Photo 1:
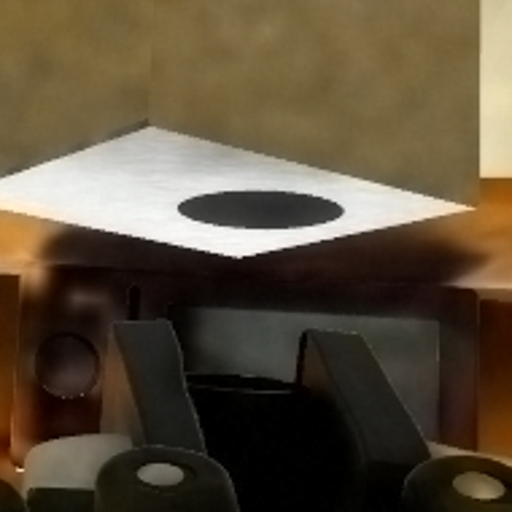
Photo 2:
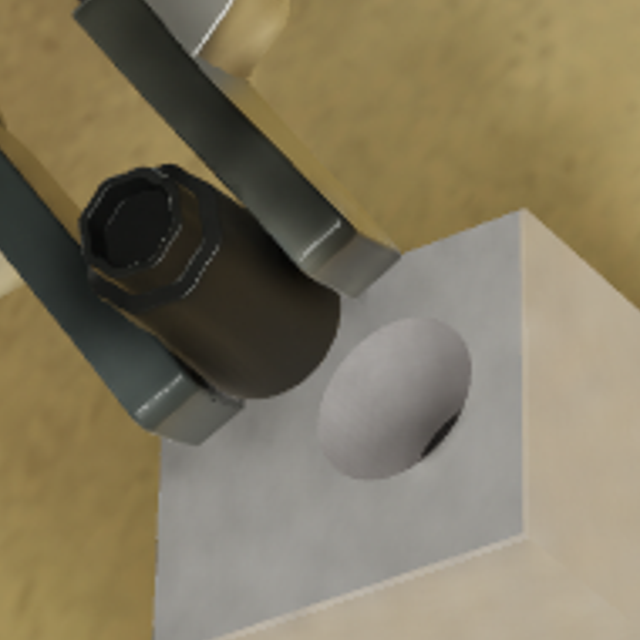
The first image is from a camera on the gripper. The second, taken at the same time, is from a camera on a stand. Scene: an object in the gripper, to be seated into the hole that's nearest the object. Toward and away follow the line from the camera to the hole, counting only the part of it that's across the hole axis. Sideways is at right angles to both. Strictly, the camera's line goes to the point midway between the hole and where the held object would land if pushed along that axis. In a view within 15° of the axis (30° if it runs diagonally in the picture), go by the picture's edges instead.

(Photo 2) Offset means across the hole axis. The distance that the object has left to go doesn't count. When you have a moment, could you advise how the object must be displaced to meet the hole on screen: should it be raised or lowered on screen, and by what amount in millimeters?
Raised, 2.2 mm
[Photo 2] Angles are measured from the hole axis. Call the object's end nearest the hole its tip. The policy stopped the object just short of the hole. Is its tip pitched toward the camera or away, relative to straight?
Its tip is pitched away from the camera.
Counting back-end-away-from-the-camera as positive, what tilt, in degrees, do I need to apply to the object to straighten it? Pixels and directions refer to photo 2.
14 degrees
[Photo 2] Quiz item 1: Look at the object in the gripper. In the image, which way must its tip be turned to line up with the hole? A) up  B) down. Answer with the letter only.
B
